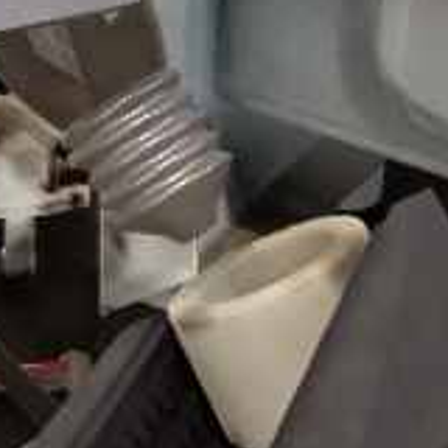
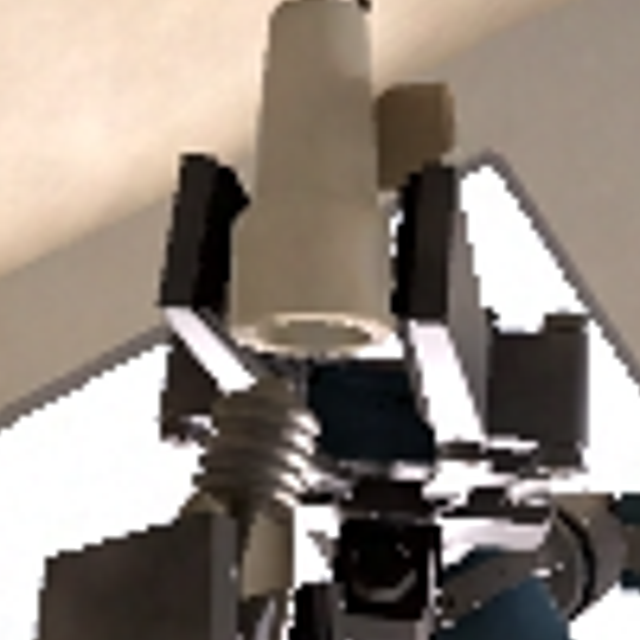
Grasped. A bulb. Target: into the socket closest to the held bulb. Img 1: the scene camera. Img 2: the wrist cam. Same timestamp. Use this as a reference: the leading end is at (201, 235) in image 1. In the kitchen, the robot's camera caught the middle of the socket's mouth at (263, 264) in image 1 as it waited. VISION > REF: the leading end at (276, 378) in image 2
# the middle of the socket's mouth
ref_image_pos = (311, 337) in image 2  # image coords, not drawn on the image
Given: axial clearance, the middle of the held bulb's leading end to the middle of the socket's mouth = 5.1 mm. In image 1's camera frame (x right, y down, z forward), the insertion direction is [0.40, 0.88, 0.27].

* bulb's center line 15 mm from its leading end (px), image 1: (119, 107)
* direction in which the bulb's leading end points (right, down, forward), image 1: [0.53, 0.85, 0.06]
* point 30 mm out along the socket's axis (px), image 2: (304, 585)
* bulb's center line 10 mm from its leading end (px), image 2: (256, 453)
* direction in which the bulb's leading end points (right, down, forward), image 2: [0.21, -0.85, 0.49]
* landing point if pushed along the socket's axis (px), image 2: (278, 339)
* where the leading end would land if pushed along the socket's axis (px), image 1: (222, 281)

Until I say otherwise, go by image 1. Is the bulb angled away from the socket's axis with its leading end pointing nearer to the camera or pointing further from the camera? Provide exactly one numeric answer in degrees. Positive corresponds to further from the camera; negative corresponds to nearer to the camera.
-12

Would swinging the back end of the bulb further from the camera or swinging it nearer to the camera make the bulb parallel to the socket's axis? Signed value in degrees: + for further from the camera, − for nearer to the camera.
-12

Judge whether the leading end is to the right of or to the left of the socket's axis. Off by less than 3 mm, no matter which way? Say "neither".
left

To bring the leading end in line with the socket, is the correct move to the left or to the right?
right

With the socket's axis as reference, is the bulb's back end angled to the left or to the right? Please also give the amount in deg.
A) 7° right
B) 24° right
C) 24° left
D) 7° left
D

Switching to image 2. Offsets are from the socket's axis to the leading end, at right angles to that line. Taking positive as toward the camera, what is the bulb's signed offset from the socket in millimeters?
-2 mm
